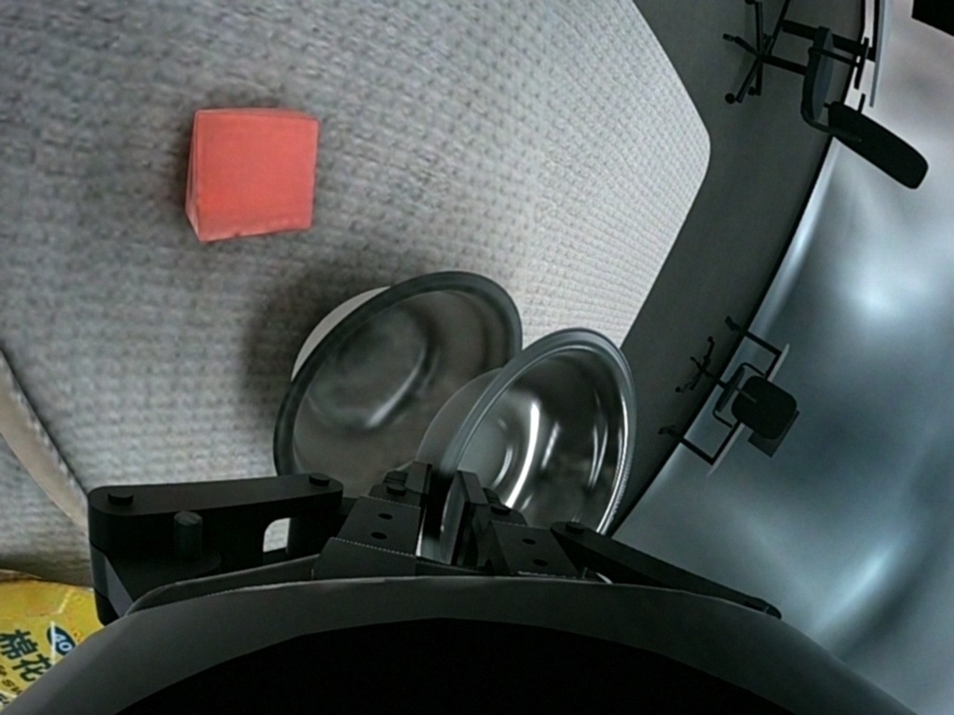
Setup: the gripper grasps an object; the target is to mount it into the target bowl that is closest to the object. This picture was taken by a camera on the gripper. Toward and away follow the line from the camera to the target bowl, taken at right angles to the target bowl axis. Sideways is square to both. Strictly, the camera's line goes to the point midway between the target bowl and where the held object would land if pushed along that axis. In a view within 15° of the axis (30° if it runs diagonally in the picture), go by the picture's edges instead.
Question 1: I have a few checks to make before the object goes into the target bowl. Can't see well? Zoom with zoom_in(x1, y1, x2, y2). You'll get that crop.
zoom_in(160, 140, 660, 640)
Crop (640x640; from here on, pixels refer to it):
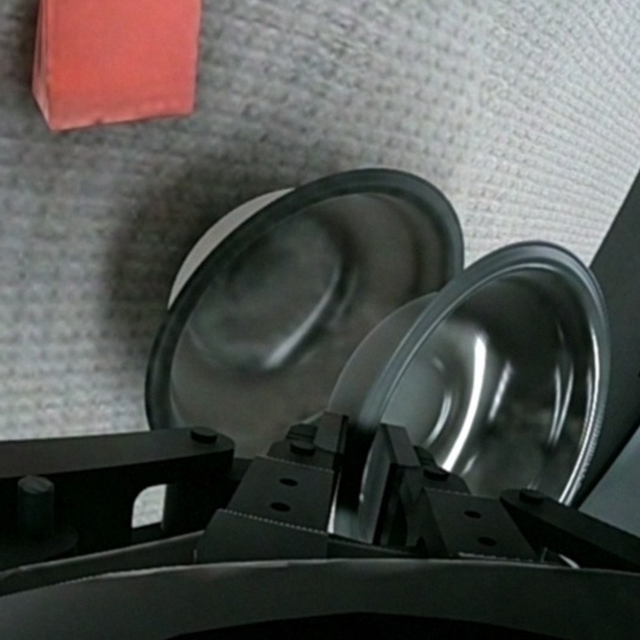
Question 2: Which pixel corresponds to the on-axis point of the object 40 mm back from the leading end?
[495, 448]
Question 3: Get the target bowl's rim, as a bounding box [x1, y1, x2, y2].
[167, 191, 450, 471]
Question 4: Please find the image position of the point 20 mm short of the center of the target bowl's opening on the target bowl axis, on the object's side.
[361, 383]
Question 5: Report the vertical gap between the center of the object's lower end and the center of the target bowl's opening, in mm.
26 mm
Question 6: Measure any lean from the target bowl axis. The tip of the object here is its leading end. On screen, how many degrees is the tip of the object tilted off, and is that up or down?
13°, down
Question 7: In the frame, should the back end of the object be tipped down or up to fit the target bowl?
down
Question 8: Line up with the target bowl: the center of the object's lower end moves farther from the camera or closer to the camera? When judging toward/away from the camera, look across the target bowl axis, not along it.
closer
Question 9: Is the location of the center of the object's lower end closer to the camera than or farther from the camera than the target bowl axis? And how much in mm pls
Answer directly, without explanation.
farther, 25 mm
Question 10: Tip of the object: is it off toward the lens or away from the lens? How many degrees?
Away from the lens, 16°
